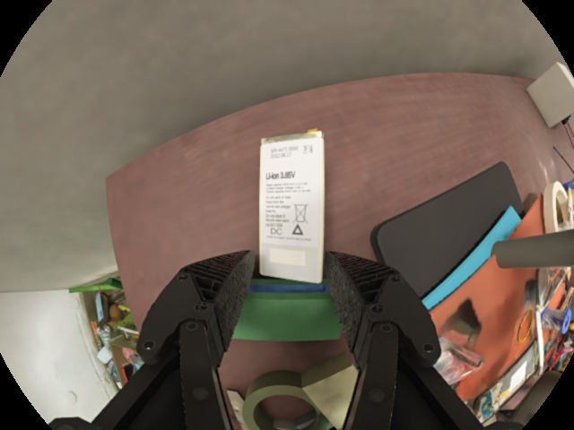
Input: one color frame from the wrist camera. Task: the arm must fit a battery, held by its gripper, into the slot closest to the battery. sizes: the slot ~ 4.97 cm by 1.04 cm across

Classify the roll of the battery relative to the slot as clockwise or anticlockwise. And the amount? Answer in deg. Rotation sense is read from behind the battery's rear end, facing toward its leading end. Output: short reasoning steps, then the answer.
Across its leading end, its midline runs from (260, 274) to (321, 283)
Matched to the slot, that would run from (256, 278) to (322, 278)
So it's rolled about 24° clockwise
Answer: 24° clockwise

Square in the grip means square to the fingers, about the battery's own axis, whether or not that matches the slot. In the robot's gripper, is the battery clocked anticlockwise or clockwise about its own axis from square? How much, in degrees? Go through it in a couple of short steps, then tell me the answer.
Across its leading end, its midline runs from (260, 274) to (321, 283)
Square in the fingers, that would run from (256, 278) to (322, 278)
So it's rolled about 24° clockwise
Answer: 24° clockwise

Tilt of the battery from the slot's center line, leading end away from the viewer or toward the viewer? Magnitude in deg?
9° toward

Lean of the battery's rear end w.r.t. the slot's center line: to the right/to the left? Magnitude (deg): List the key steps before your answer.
Leading end at (289, 279)
50 mm back along its center line: (290, 202)
If it were straight, that would be at (288, 203)
The difference has a component of 1.5 px to the right
At about 1.64 px/mm, that's 1.5 / 1.64 = 0.9 mm
Its rear end leans asin(0.9 / 50) = 1° that way, so its leading end points to the left
Answer: 1° right
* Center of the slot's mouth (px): (288, 288)
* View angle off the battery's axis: 71°

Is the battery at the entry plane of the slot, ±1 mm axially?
No
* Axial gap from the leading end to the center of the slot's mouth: 7.7 mm
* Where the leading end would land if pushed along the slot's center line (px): (289, 289)
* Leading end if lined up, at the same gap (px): (288, 278)
